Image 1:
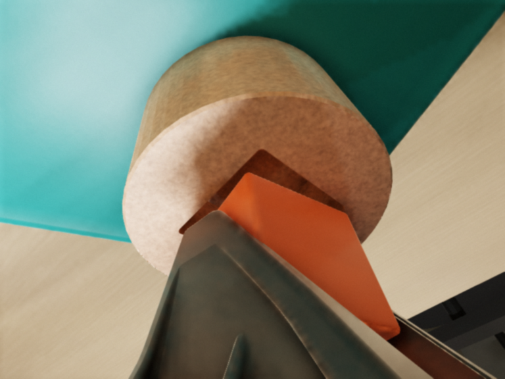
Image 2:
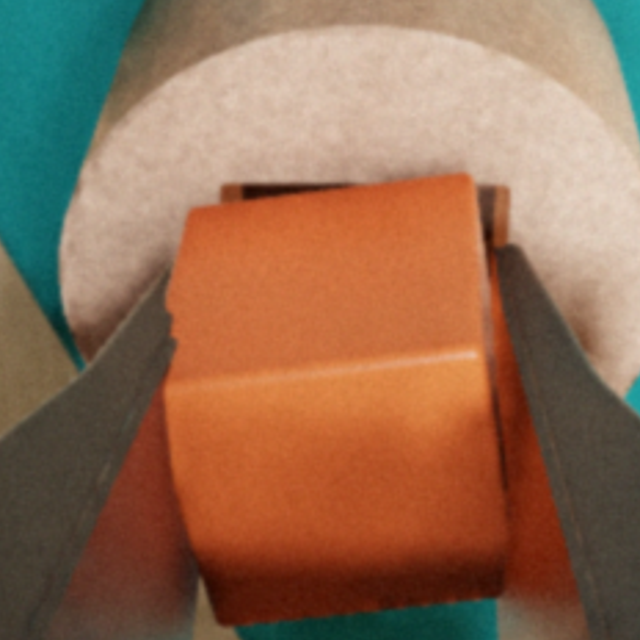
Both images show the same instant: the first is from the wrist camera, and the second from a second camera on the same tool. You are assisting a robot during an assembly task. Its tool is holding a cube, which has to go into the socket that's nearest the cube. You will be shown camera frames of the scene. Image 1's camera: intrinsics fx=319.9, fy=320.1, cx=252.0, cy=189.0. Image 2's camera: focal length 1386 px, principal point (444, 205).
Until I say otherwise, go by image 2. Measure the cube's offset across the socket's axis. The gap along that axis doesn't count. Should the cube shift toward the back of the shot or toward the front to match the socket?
Toward the back
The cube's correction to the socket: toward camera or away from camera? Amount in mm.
Away from camera, 1.5 mm.
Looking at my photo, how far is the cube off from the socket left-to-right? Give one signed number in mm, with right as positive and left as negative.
-1.3 mm
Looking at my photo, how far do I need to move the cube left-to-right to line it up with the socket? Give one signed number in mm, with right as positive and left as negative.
+1.3 mm
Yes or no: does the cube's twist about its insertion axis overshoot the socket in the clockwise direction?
No
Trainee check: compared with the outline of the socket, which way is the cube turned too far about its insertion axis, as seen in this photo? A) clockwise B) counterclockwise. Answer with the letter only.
B
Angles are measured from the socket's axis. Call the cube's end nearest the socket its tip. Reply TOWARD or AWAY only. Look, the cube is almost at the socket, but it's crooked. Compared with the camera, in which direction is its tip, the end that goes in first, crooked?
AWAY
